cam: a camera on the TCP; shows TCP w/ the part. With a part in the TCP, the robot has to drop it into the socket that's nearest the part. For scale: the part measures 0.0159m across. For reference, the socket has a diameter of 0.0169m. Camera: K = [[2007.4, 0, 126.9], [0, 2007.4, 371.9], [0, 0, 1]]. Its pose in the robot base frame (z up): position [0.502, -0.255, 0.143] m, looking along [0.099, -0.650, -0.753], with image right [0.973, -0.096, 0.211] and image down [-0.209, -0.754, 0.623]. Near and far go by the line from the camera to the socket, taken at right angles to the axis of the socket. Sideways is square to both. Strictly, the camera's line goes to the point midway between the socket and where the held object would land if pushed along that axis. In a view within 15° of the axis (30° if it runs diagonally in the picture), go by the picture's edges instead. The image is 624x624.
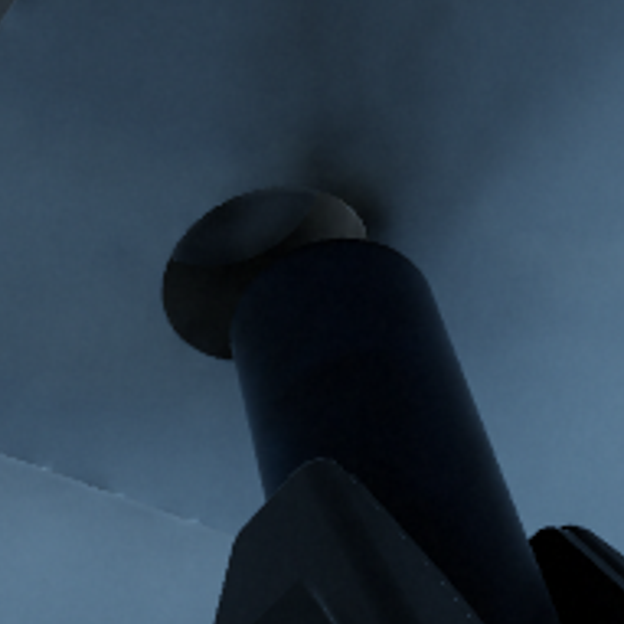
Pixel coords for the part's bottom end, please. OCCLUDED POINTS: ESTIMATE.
(332, 324)
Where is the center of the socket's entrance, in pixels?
(267, 277)
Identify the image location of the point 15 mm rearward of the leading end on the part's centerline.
(367, 439)
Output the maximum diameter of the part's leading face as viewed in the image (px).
208
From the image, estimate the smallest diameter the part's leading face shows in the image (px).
170
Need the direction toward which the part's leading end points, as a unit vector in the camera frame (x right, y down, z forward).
[-0.08, -0.56, 0.82]
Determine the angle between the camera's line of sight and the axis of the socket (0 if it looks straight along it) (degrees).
40
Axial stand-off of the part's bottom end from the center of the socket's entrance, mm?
8.2 mm
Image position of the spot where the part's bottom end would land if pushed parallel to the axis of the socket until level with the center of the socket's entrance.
(302, 262)
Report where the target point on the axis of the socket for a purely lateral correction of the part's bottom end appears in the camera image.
(295, 339)
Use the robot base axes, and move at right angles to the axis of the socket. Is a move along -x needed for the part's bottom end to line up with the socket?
yes
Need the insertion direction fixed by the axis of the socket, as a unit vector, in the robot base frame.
[0.00, 0.00, -1.00]
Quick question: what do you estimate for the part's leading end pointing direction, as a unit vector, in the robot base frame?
[0.12, -0.10, -0.99]
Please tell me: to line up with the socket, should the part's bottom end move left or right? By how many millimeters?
3.1 mm left
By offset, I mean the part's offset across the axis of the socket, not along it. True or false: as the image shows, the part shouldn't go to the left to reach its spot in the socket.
False
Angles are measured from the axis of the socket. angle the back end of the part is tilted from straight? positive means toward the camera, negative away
+8°
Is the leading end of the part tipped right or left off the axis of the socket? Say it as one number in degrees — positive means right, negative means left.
5
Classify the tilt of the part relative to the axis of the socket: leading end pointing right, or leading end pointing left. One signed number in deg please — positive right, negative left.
5
